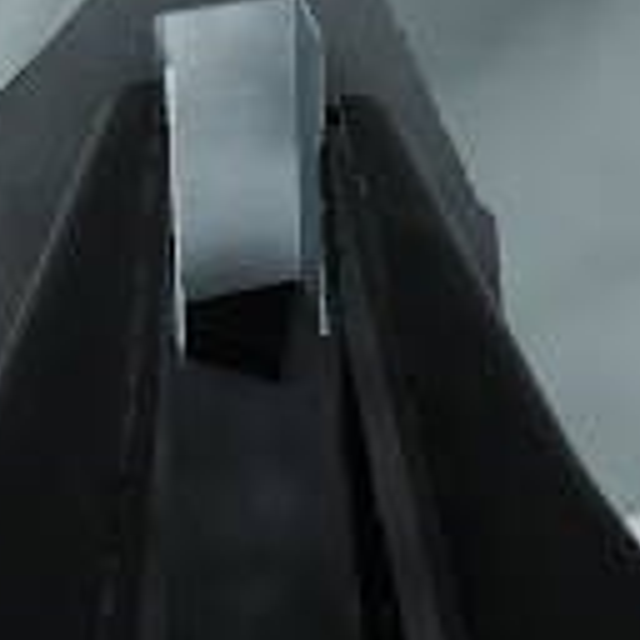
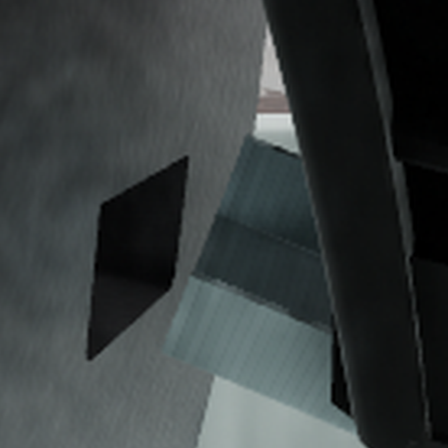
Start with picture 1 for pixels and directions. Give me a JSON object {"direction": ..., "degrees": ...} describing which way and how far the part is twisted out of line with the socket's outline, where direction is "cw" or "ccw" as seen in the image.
{"direction": "ccw", "degrees": 22}

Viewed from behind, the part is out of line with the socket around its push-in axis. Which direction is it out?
Counterclockwise

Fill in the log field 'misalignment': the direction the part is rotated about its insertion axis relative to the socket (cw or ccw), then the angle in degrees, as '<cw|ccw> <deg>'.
ccw 22

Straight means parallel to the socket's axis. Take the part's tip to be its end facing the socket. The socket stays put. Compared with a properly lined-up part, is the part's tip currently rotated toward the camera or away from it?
The tip is rotated 13° toward the camera.

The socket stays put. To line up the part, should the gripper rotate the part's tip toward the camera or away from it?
Rotate the tip 13° away from the camera.

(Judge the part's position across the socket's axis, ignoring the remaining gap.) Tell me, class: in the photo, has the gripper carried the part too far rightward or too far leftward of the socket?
It has carried it too far rightward.

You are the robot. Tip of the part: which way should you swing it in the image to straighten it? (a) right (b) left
b

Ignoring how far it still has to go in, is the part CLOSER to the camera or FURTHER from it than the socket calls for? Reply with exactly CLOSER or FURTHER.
CLOSER

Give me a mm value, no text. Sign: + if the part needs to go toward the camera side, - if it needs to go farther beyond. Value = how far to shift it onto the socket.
-2.1
